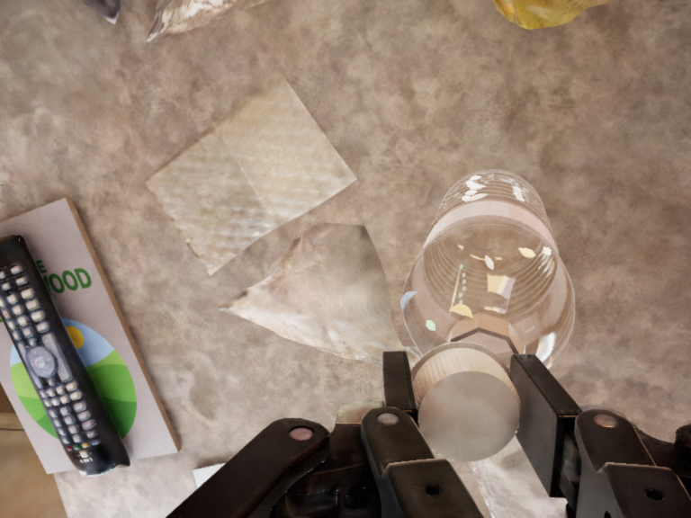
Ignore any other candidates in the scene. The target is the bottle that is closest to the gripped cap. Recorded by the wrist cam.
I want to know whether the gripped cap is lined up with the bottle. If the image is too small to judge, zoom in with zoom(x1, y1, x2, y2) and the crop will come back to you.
zoom(330, 280, 560, 510)
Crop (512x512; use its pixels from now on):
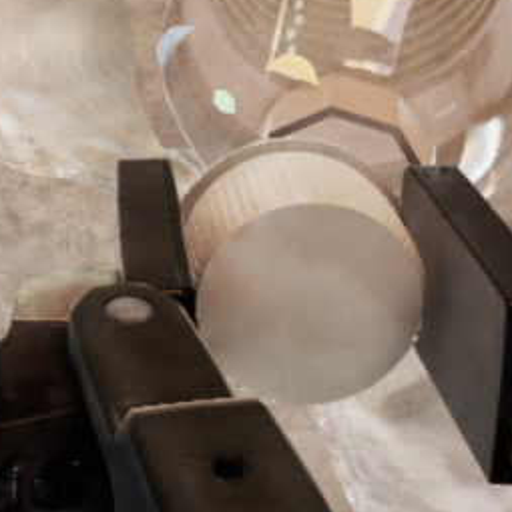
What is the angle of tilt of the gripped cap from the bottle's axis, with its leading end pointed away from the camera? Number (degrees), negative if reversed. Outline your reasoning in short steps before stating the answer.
Leading end at [286, 245]
10 mm back along its center line: [300, 282]
If it were straight, that would be at [281, 286]
The difference has a component of 5.4 px towards the camera
At about 7.04 px/mm, that's 5.4 / 7.04 = 0.8 mm
Its rear end leans asin(0.8 / 10) = 5° that way, so its leading end points away from the camera
So: 5
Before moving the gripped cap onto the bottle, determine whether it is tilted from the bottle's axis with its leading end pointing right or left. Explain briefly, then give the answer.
Leading end at [286, 245]
10 mm back along its center line: [300, 282]
If it were straight, that would be at [281, 286]
The difference has a component of 18.9 px right
At about 8.34 px/mm, that's 18.9 / 8.34 = 2.3 mm
Its rear end leans asin(2.3 / 10) = 13° that way, so its leading end points left
So: left
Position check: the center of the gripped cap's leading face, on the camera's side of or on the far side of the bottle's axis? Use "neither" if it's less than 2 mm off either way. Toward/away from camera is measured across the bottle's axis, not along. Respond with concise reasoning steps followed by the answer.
Leading end at [286, 245], bottle at [339, 187]
Gap along the axis ≈ 12.4 mm
Pushed straight on, it lands at [292, 199]
Its miss has a component of 18.3 px away from the camera
Scale that way ≈ 6.41 px/mm
Offset = 18.3 / 6.41 = 2.9 mm
So: far side
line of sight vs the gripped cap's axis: 29 degrees
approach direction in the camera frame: [0.25, -0.30, 0.92]
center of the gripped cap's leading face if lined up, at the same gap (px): [337, 232]
